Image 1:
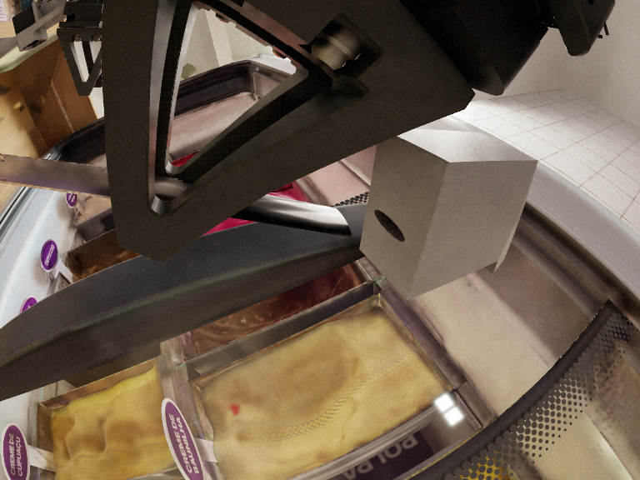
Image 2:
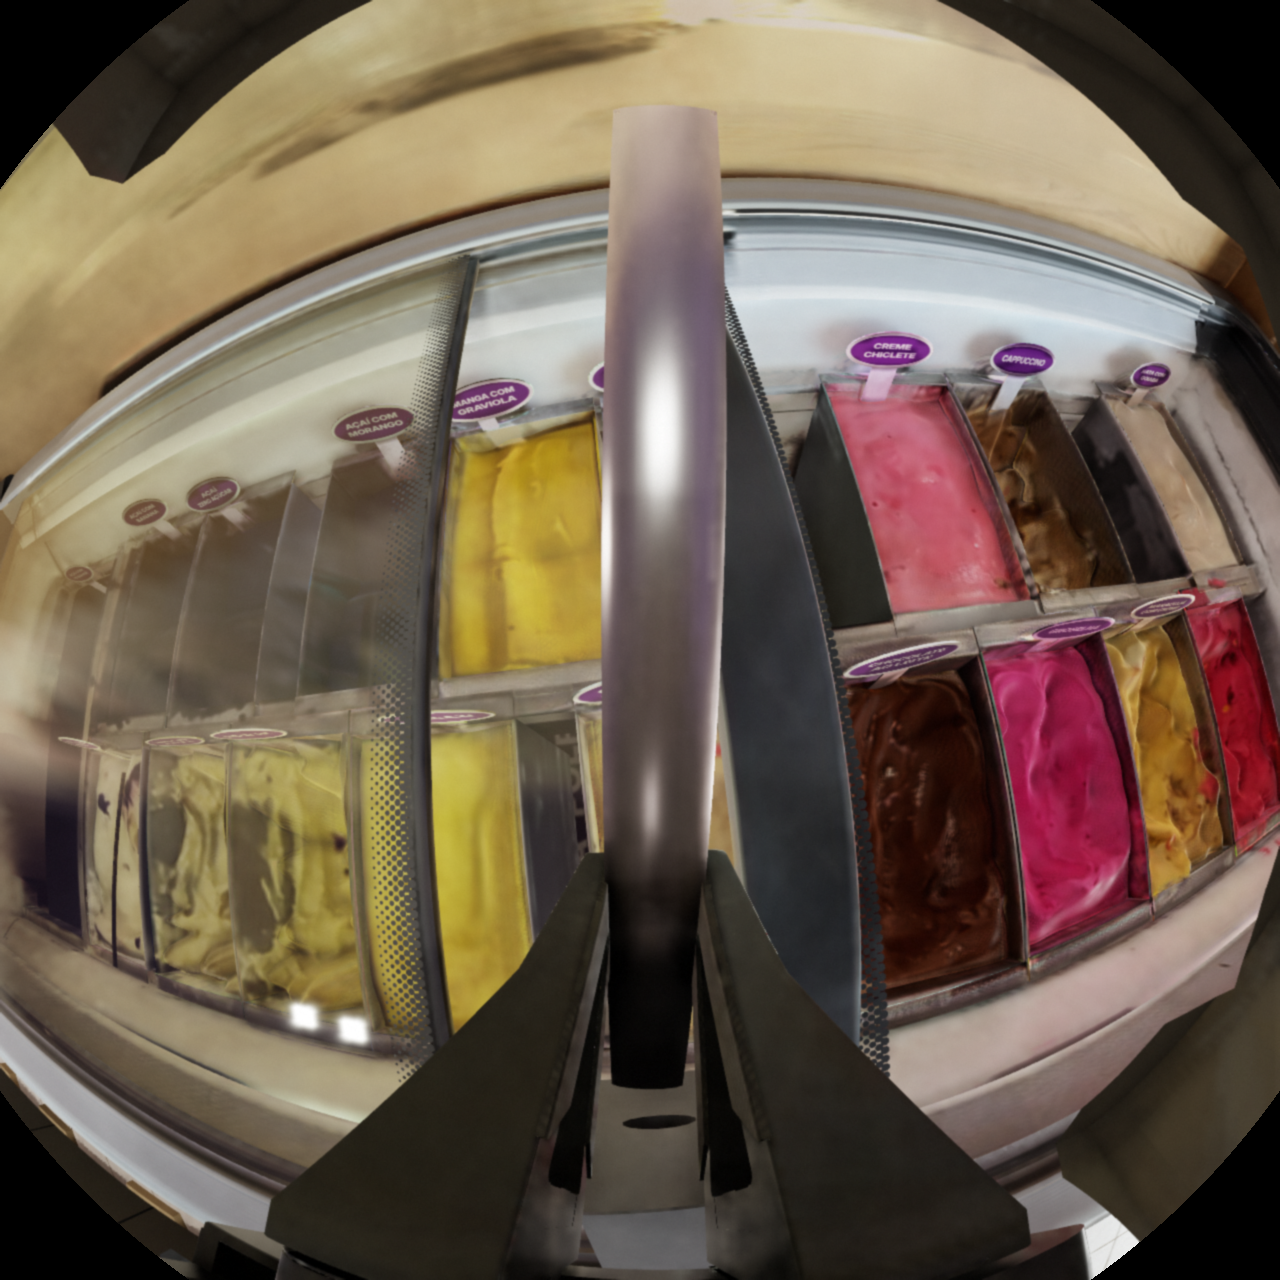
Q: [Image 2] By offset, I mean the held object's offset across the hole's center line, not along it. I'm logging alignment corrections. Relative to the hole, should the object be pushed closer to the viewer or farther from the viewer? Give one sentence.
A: It should be pushed farther from the viewer.

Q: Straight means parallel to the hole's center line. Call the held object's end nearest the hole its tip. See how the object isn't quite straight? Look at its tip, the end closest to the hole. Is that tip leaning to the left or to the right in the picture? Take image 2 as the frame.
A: Left

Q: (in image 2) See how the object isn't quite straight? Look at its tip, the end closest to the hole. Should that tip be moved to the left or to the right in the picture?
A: Right

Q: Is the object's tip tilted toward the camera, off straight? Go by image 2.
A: No.

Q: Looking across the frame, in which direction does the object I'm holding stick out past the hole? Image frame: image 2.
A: To the left.

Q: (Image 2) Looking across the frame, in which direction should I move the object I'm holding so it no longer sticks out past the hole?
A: To the right.
